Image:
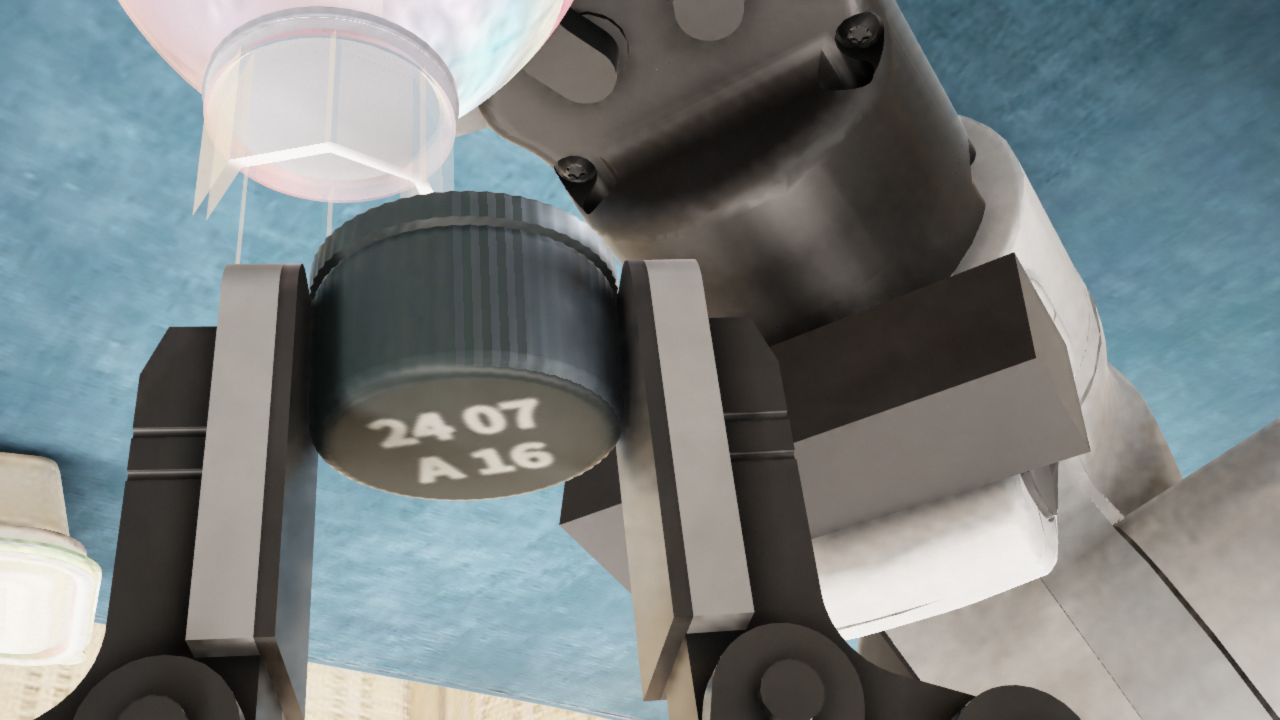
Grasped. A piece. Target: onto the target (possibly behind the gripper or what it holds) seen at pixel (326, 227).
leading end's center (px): (465, 280)
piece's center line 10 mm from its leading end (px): (467, 365)
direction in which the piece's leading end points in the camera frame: [-0.09, -0.87, 0.48]
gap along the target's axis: 5 mm
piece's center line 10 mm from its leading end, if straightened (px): (466, 362)
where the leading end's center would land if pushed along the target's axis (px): (464, 241)
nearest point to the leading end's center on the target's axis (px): (324, 266)
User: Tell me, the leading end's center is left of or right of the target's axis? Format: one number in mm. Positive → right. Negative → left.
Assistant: 14
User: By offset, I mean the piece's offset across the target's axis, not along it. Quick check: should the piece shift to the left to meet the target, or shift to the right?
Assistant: It should shift to the left.
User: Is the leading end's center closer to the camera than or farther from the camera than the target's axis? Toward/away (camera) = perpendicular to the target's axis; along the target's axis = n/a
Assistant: farther
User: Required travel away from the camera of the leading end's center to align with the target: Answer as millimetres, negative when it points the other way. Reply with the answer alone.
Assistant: -2
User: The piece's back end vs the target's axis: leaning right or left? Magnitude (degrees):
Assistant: 1° right
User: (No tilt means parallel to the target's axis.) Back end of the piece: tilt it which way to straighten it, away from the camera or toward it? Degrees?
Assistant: Toward the camera, 3°
